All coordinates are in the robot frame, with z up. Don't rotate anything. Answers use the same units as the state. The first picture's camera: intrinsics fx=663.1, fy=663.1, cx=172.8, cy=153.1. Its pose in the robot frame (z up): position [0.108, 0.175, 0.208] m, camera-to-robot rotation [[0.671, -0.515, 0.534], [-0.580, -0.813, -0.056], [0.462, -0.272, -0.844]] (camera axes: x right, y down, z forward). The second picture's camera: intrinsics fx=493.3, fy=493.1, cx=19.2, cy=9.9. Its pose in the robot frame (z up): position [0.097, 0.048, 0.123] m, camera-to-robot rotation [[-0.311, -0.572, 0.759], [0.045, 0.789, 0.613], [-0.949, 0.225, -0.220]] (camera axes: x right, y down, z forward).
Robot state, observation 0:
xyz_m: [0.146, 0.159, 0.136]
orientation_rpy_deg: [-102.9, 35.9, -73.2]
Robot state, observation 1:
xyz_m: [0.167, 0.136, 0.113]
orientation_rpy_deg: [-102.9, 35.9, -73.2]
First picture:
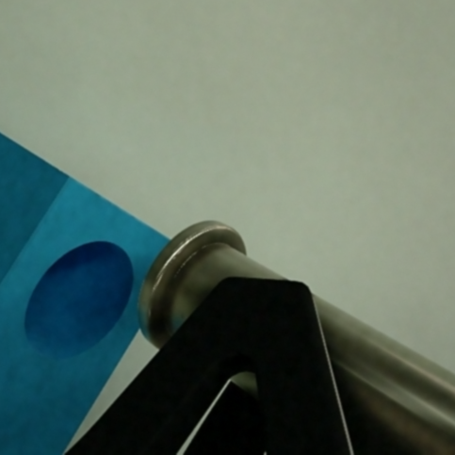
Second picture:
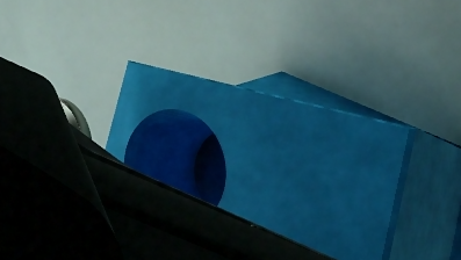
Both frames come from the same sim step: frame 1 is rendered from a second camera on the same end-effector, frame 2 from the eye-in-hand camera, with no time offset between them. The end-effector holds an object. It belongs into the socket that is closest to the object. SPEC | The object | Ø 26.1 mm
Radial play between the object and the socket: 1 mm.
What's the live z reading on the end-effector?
0.113 m
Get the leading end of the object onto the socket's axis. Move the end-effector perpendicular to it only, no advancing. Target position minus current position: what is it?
[-0.011, -0.009, -0.008]
